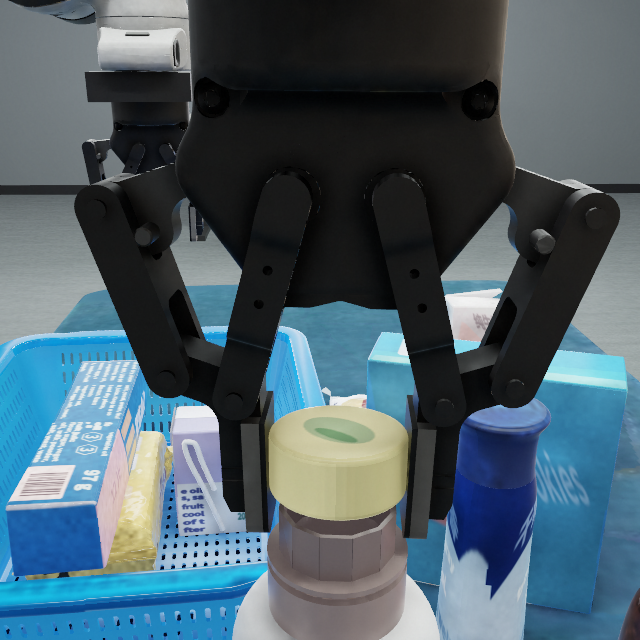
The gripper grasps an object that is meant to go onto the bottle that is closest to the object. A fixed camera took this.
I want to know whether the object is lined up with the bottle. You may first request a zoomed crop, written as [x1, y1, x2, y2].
[230, 390, 450, 610]
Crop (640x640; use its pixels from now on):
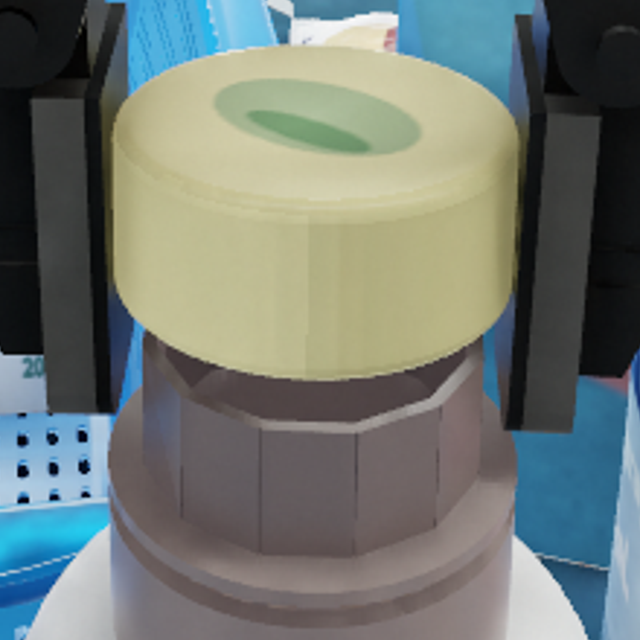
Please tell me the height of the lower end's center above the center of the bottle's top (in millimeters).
2
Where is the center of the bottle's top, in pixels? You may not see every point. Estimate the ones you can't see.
(312, 324)
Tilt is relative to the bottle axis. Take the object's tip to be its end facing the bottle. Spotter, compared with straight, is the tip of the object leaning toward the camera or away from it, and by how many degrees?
Toward the camera, 5°
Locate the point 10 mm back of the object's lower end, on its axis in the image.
(314, 189)
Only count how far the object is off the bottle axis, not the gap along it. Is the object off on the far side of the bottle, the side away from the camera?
Yes
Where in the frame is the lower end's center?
(312, 279)
